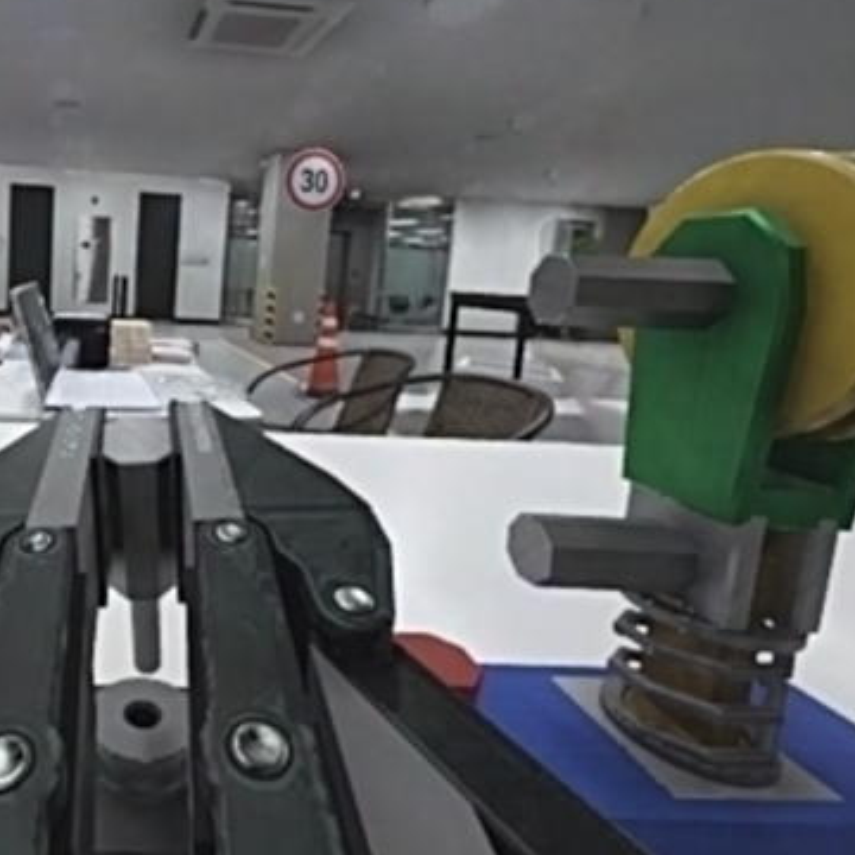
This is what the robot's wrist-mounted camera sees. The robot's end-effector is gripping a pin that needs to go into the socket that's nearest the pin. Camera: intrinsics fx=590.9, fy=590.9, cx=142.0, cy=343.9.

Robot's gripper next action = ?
Tilt the pin's tail end 4.0° right and 18.3° to the far side, pivoting on its bottom. Move the pin 1 mm left and 3 mm to the far side. Then push it straight in.
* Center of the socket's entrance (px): [142, 714]
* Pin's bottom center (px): [147, 664]
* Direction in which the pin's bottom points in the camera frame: [0.04, 0.91, 0.42]
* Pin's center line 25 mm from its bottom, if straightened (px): [154, 549]
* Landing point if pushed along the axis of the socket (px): [144, 724]
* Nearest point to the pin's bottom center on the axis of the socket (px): [145, 656]
